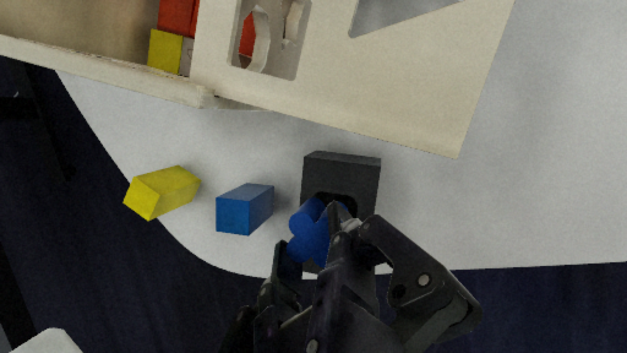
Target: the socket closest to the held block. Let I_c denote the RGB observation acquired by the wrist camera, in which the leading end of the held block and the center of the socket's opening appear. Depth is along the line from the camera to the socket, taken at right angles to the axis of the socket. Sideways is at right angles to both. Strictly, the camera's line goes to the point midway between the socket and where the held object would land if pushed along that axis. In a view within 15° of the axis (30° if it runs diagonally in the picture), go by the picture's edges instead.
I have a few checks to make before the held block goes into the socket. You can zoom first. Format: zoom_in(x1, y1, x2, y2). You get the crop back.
zoom_in(270, 160, 400, 290)
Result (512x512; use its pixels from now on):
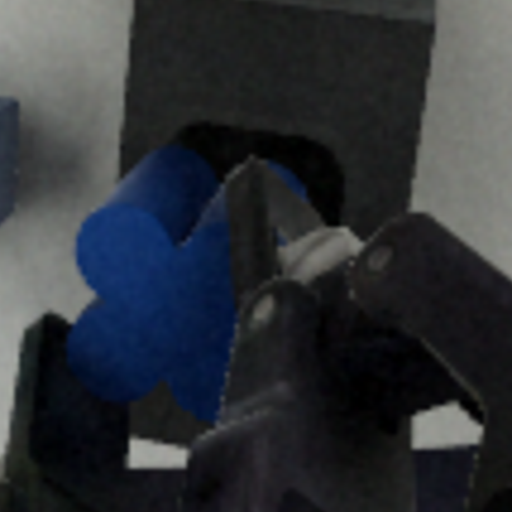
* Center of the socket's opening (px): (245, 219)
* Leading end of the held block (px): (214, 239)
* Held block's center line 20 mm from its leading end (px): (194, 275)
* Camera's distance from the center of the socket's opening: 24.0 cm

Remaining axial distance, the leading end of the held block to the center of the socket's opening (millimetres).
Hard to tell from this far: roughly 0 to 24 mm. A closer look would settle it.
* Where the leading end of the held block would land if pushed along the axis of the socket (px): (216, 236)

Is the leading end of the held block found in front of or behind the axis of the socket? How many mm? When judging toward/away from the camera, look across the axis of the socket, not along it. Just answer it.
Behind, 6.1 mm

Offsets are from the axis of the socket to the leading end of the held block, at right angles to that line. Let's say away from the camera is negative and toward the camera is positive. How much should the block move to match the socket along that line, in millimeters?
+6.1 mm

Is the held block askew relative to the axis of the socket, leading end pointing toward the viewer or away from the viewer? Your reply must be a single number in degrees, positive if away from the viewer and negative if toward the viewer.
0
